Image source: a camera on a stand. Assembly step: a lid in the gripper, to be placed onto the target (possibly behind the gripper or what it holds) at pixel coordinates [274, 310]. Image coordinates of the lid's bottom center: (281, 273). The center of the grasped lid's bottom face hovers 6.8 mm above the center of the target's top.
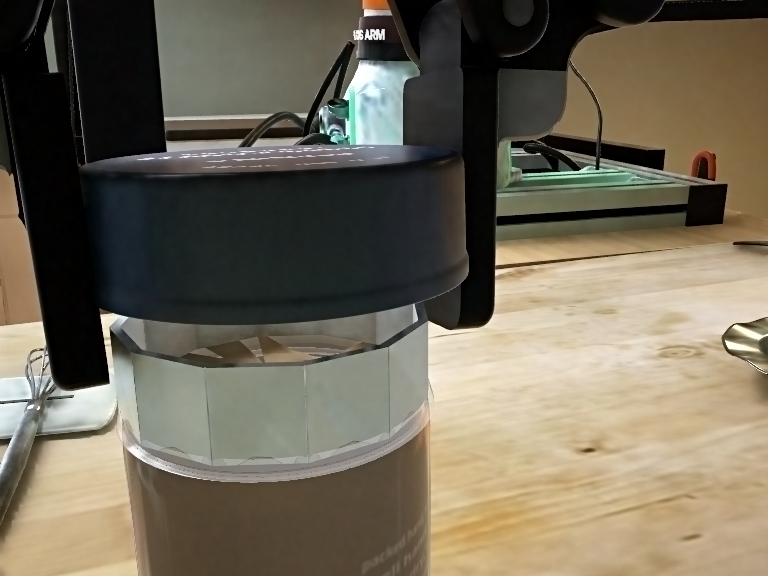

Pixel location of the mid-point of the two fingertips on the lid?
(281, 360)

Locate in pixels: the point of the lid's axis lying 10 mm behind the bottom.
(277, 201)

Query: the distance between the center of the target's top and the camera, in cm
11.5 cm

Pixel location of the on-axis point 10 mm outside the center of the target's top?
(270, 244)

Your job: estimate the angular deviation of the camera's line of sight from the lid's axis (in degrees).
78

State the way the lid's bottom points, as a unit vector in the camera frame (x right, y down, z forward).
[0.03, 0.97, 0.24]

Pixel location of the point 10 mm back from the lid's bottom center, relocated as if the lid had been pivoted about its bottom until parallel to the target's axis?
(278, 201)

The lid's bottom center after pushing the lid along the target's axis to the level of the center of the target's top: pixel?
(284, 319)

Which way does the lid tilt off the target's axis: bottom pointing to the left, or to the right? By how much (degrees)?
1° right

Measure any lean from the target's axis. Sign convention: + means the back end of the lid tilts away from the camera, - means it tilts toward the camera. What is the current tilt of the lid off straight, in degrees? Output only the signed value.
+2

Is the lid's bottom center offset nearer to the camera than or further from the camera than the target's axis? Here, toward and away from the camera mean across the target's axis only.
nearer

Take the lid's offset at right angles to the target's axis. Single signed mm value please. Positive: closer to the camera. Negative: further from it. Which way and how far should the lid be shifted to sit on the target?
-4.5
